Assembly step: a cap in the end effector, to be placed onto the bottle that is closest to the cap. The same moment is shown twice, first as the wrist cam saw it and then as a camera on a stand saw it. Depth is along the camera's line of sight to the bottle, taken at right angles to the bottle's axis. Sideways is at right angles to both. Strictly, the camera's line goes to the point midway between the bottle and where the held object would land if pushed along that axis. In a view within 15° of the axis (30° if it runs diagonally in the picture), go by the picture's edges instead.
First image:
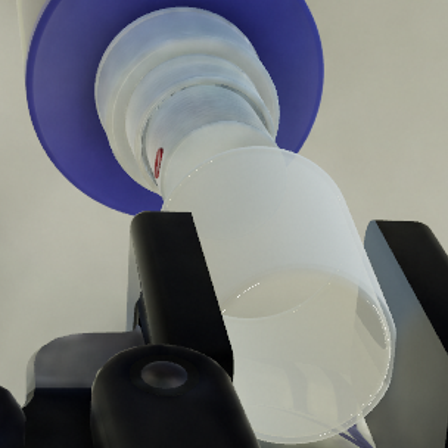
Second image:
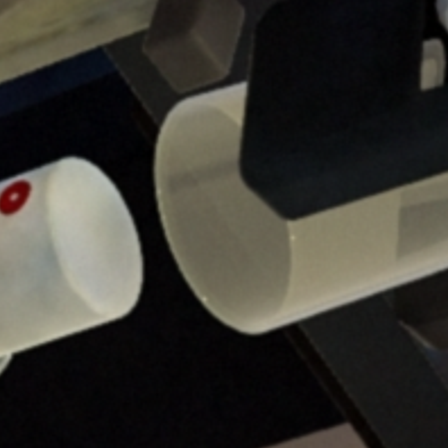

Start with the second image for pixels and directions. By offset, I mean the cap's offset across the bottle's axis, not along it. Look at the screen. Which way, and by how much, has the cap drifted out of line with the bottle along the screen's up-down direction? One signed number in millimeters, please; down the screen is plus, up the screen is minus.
+2.2 mm
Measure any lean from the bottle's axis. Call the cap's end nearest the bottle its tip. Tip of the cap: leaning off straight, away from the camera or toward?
Away
